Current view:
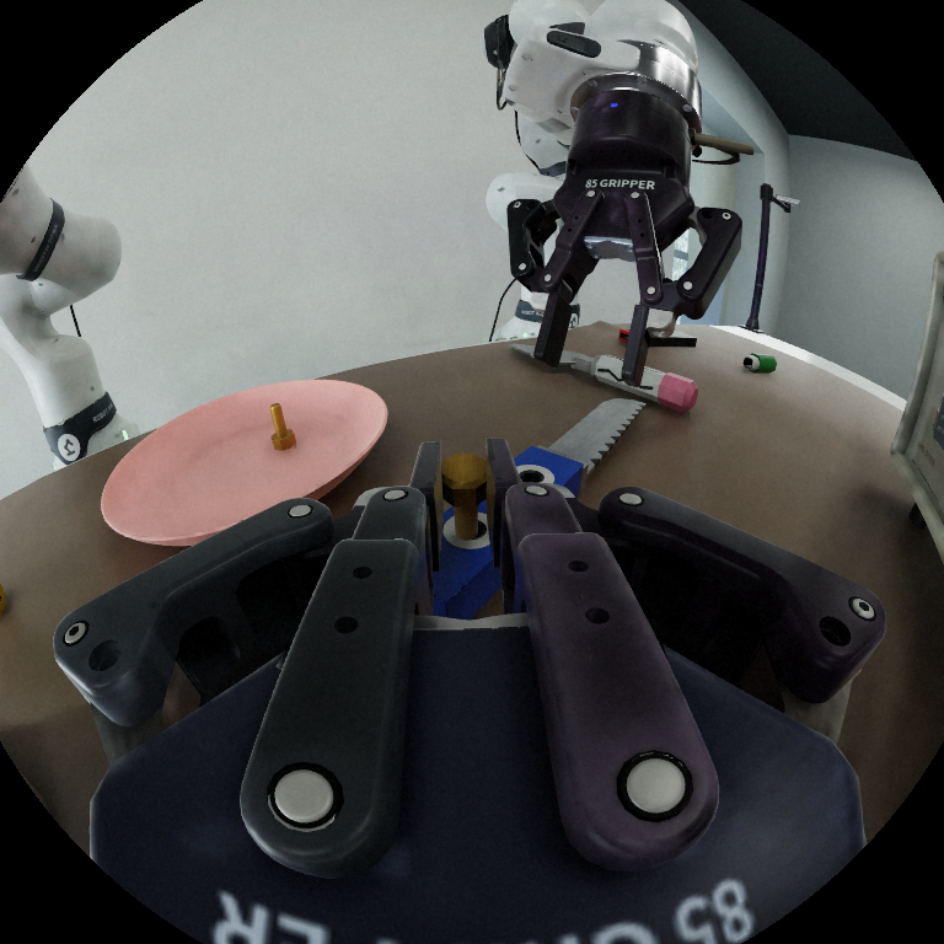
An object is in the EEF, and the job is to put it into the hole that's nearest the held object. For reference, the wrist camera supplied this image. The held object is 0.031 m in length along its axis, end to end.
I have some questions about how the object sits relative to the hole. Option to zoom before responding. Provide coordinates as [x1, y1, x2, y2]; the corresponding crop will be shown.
[370, 460, 520, 610]
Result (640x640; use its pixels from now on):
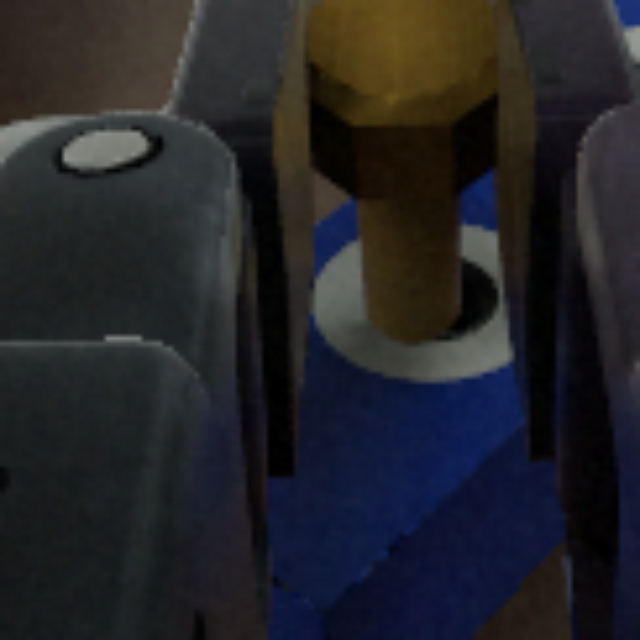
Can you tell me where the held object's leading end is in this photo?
[413, 318]
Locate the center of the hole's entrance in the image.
[432, 296]
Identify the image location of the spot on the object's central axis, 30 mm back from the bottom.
[401, 40]
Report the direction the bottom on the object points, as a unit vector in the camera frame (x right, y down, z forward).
[0.02, 0.76, 0.64]
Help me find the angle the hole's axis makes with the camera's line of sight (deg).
49 deg
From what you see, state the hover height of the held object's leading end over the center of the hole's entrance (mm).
2.6 mm
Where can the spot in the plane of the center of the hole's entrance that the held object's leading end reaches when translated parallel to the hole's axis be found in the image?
[414, 340]
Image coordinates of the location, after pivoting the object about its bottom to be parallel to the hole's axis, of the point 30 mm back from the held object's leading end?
[403, 8]
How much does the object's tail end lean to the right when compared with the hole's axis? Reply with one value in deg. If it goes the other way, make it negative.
0
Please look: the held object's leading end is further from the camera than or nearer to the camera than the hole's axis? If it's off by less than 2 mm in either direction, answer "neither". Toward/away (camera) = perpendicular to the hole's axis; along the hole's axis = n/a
Nearer
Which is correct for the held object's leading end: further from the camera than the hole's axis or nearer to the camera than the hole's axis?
Nearer
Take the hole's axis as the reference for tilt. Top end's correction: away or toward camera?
away
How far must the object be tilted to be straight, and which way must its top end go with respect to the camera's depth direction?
8 degrees, top end away from the camera
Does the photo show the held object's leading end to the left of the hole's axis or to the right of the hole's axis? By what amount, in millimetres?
Left, 1.6 mm
